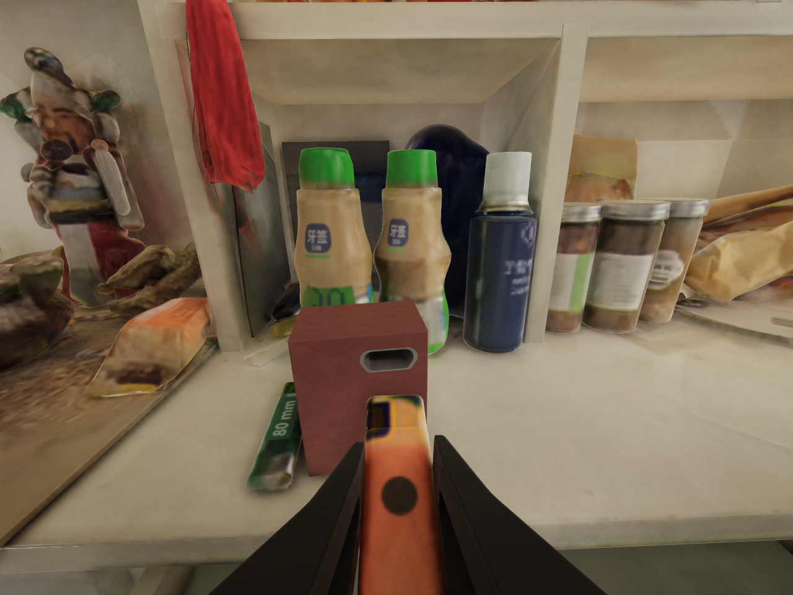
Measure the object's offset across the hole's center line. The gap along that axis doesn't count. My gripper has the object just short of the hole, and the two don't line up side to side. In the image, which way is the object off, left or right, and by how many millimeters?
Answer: Left, 0.9 mm
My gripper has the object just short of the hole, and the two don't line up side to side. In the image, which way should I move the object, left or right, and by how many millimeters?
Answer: Right, 0.9 mm
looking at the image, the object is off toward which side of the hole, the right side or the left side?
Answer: the left side
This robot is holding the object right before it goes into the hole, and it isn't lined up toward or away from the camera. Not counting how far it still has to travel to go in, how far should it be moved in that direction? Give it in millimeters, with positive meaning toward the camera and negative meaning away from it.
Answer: +3.5 mm
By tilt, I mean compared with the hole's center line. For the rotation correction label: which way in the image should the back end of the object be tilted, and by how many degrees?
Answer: Right, 7°
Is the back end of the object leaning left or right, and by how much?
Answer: Left, 7°
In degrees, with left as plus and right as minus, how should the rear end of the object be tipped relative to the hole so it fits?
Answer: -7°
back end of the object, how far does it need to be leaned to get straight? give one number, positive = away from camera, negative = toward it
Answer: -14°
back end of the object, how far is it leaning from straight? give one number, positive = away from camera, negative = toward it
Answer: +14°
